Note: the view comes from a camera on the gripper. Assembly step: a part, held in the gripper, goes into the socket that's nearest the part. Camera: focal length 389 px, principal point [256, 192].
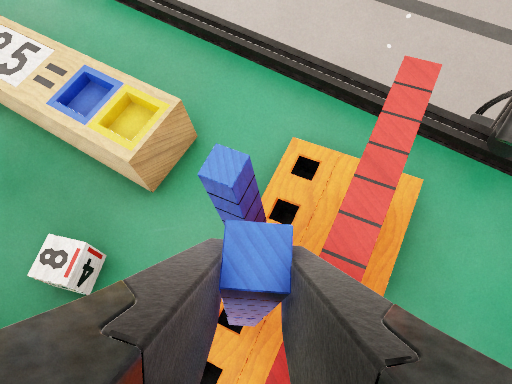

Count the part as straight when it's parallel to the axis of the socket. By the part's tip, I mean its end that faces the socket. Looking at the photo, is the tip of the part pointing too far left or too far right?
It's pointing too far left.
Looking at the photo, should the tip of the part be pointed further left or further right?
It should be pointed further right.
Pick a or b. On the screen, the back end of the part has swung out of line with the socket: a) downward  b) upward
a
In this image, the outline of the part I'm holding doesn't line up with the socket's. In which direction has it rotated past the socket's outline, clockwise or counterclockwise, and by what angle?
Counterclockwise, 22°.
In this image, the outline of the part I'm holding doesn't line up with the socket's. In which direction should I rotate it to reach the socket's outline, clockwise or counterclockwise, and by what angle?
Clockwise, 22°.
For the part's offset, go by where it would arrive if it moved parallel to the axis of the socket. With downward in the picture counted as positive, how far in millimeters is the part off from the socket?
+1.6 mm
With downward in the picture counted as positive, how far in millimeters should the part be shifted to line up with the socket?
-1.6 mm
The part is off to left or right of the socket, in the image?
Right
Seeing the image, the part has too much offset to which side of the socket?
The right
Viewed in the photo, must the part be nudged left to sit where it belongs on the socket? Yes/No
Yes
